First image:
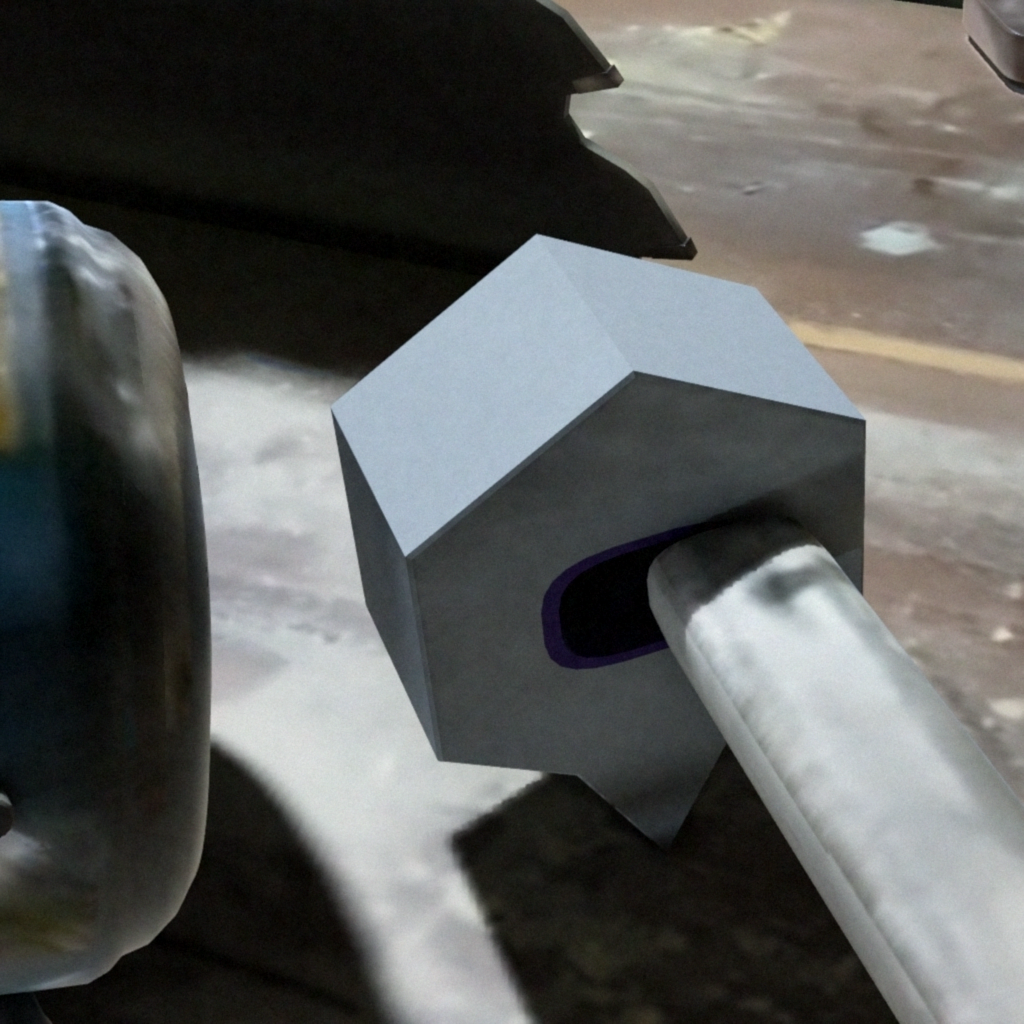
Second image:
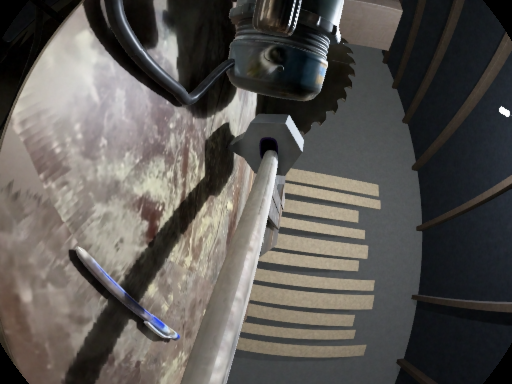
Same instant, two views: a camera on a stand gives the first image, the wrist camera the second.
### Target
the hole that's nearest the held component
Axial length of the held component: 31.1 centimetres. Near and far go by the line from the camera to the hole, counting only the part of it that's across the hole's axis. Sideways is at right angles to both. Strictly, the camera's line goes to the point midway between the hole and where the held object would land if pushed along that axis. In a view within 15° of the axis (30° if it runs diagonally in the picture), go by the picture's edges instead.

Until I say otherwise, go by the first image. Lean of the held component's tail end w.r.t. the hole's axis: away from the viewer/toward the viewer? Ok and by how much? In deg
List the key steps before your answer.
If it were straight, the held component would be seen about 46° from end-on
It's seen about 42° from end-on
Its tail end leans 46 - 42 = 4° toward the viewer, so its leading end points away from the viewer
=> Toward, 4°
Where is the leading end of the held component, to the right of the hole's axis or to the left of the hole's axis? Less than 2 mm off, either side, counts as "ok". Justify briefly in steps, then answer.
Leading end at [726, 567], hole at [649, 596]
Gap along the axis ≈ 2.3 mm
Pushed straight in, it lands at [719, 558]
Its miss has a component of 79.4 px to the right
Scale that way ≈ 6.78 px/mm
Offset = 79.4 / 6.78 = 11.7 mm
=> Right
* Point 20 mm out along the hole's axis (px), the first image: [703, 682]
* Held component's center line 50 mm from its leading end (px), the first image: [875, 779]
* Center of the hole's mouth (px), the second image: [268, 150]
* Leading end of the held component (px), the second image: [271, 159]
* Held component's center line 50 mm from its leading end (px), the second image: [265, 180]
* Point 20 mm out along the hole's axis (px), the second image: [265, 157]
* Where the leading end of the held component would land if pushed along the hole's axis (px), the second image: [271, 158]
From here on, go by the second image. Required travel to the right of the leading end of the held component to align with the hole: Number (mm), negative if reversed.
-7.5
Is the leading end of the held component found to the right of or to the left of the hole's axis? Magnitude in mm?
Right, 7.5 mm
